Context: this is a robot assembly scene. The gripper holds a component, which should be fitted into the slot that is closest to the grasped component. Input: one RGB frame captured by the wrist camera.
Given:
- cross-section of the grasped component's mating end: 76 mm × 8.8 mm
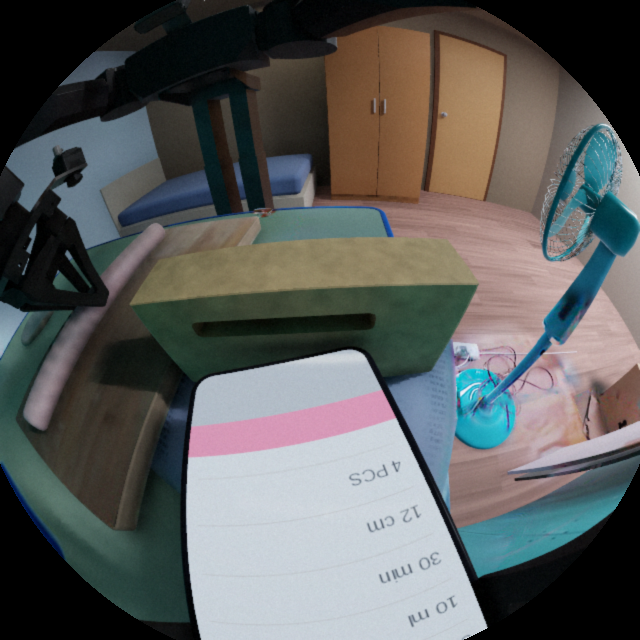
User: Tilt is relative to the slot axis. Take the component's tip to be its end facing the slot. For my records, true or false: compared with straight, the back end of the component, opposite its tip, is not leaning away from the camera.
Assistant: True

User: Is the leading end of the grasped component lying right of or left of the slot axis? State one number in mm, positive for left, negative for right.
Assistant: -1.7

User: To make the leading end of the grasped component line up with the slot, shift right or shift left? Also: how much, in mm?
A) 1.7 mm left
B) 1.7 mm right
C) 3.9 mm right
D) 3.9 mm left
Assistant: A

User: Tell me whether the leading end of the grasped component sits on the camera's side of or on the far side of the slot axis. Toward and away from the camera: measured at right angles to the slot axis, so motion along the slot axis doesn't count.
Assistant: Far side

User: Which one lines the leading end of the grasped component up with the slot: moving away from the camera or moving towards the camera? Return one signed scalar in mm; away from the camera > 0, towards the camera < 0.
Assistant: -14.1

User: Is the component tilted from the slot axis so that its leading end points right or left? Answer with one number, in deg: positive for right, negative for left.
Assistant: -8.3

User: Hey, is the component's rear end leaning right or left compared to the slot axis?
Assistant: Right

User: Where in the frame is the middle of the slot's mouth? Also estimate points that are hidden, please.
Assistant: (278,326)

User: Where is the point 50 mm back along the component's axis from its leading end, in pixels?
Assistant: (297,481)

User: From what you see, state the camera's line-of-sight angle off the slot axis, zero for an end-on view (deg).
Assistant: 50.5°

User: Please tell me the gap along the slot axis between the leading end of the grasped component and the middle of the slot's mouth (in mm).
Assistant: 9.5 mm

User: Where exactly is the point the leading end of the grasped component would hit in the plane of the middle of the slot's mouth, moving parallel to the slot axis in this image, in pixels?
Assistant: (280,346)

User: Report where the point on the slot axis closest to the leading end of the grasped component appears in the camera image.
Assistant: (276,345)
